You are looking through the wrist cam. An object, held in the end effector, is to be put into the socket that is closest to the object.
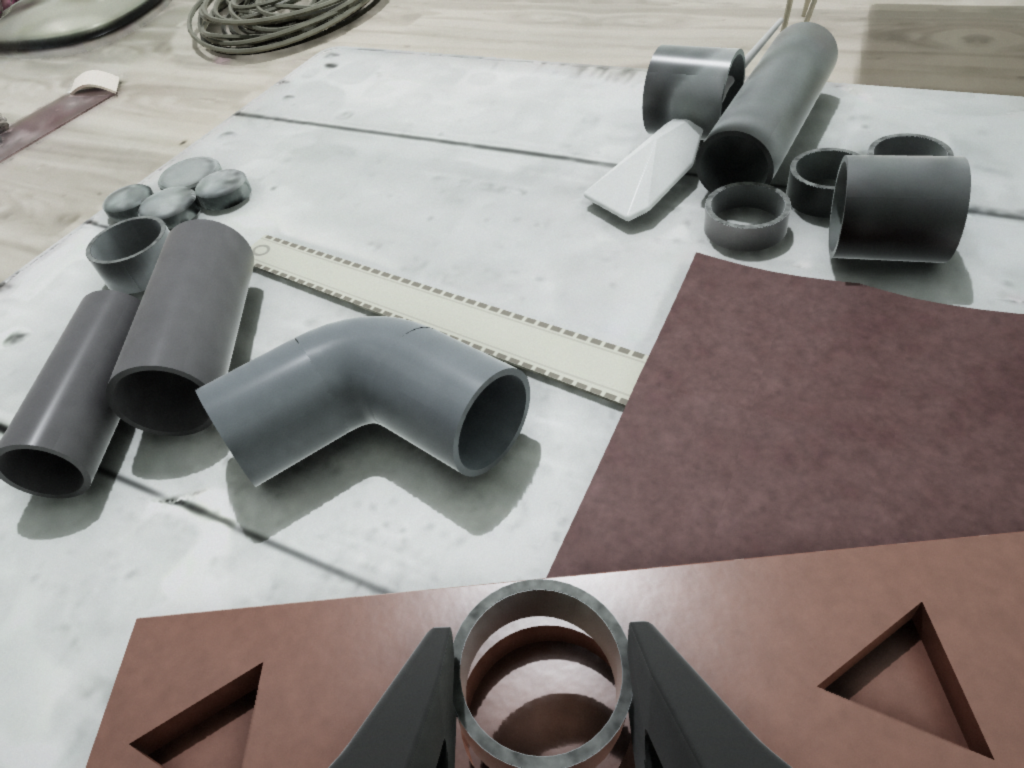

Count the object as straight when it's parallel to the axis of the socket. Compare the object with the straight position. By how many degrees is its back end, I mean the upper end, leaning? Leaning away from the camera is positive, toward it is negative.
-5°
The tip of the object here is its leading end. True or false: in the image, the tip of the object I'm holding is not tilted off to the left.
False
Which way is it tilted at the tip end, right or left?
left
